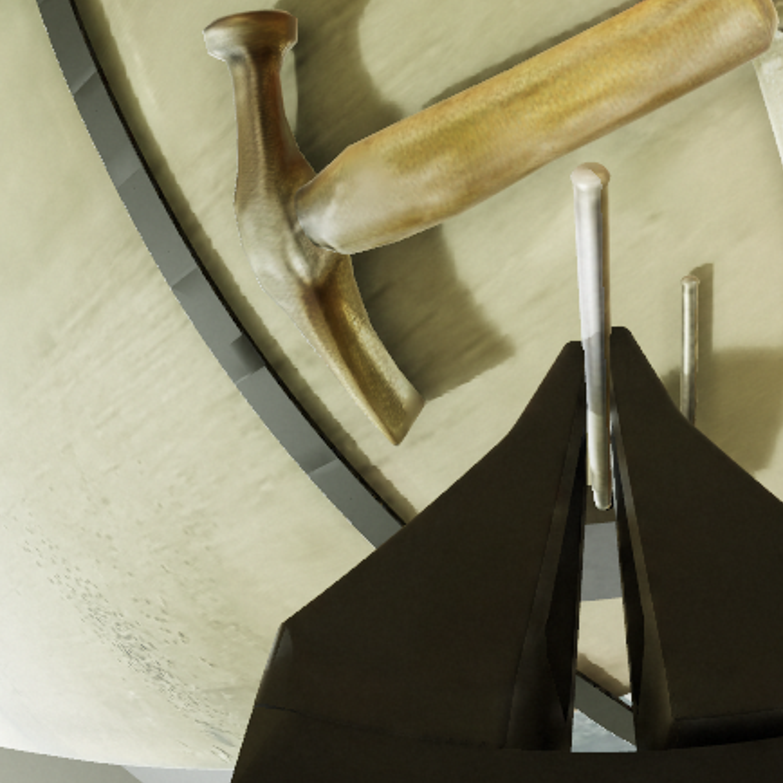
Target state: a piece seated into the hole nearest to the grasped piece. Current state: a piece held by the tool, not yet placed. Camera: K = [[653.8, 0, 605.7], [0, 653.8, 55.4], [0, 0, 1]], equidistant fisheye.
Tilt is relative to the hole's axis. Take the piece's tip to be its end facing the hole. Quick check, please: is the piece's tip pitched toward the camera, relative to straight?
No
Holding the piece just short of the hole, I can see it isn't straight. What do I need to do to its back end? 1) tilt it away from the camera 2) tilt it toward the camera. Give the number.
1
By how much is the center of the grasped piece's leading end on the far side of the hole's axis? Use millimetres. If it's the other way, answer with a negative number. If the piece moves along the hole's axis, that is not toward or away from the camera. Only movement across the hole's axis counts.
-9.6
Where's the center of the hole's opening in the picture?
[604, 502]
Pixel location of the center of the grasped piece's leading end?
[603, 503]
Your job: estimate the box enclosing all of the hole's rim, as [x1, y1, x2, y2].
[593, 494, 615, 510]
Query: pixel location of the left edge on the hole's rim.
[593, 502]
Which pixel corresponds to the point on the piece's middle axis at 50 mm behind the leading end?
[597, 380]
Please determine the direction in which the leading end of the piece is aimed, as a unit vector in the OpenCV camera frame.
[0.02, 0.91, 0.42]
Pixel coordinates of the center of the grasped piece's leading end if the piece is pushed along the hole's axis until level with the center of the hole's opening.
[604, 530]
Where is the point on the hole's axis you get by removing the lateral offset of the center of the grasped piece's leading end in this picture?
[603, 475]
